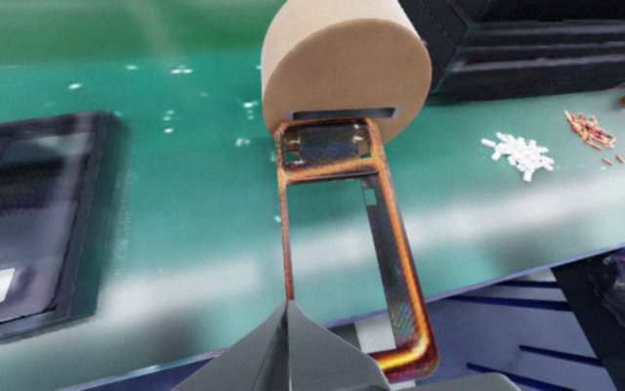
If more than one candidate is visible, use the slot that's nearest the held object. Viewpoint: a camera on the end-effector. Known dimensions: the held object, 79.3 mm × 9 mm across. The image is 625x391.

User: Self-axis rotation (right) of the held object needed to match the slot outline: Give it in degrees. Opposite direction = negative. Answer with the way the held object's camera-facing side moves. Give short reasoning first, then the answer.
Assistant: Across its leading end, its midline runs from [282, 124] to [366, 119]
Matched to the slot, that would run from [282, 124] to [365, 119]
So it's rolled about 1° left
=> 1

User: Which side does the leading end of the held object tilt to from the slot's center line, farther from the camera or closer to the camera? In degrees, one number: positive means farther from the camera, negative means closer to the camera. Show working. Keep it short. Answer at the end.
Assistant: If it were straight, the held object would be seen about 46° from end-on
It's seen about 51° from end-on
Its rear end leans 51 - 46 = 5° farther from the camera, so its leading end points closer to the camera
=> -5

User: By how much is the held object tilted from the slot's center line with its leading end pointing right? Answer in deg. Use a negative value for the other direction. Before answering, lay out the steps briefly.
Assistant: Leading end at [325, 121]
50 mm back along its center line: [334, 179]
If it were straight, that would be at [336, 175]
The difference has a component of 2.4 px left
At about 1.44 px/mm, that's 2.4 / 1.44 = 1.7 mm
Its rear end leans asin(1.7 / 50) = 2° that way, so its leading end points right
=> 2

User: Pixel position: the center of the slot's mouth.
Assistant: [344, 114]

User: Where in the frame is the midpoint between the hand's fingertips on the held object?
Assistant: [289, 311]

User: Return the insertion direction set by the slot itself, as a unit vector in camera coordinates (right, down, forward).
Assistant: [-0.13, -0.89, 0.43]

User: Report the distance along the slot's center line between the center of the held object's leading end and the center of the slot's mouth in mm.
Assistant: 0.6 mm

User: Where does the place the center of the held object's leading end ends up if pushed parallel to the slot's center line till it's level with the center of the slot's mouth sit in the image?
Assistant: [325, 121]

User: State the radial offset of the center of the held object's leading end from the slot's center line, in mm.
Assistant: 15.9 mm
